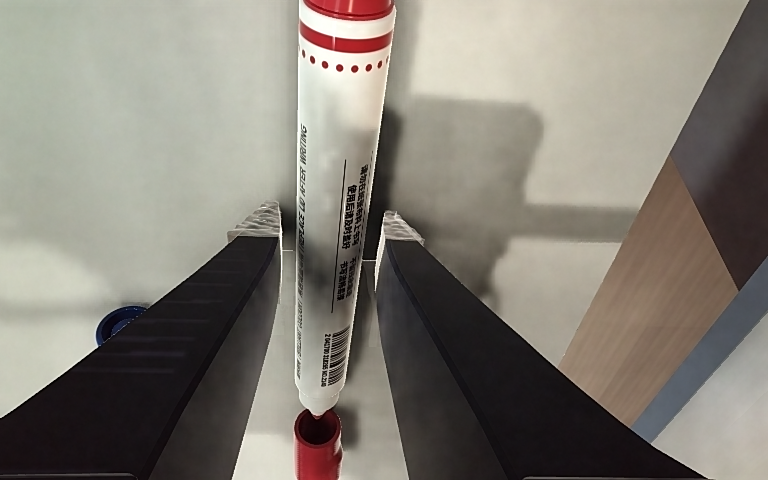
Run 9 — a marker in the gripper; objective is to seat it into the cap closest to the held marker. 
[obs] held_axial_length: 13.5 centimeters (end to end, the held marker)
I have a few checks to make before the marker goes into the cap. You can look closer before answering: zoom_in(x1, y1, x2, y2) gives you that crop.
zoom_in(270, 350, 380, 460)
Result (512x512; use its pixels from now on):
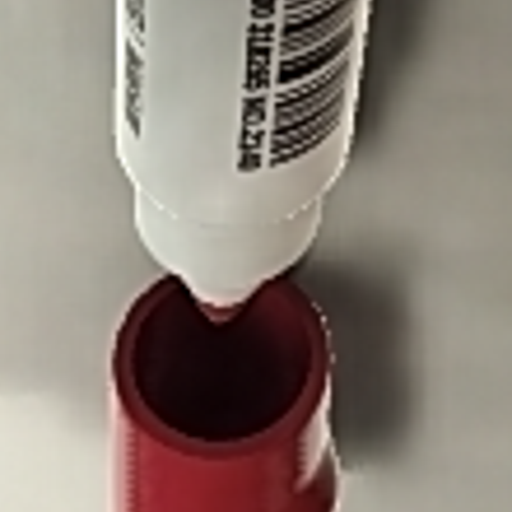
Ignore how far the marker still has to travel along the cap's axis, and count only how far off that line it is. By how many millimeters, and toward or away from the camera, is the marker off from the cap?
2.2 mm away from the camera.
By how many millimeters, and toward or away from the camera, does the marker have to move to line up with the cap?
2.2 mm toward the camera.
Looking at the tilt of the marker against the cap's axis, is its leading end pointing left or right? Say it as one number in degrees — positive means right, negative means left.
-1
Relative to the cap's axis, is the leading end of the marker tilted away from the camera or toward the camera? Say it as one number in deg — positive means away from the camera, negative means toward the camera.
1
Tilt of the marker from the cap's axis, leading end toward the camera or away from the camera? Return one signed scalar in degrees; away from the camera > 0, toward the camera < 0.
1
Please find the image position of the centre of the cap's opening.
(222, 356)
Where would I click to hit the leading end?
(219, 314)
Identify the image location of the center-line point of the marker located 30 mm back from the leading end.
(238, 67)
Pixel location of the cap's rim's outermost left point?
(131, 355)
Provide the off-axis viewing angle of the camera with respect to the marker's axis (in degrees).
28°
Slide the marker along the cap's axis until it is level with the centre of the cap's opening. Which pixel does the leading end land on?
(219, 326)
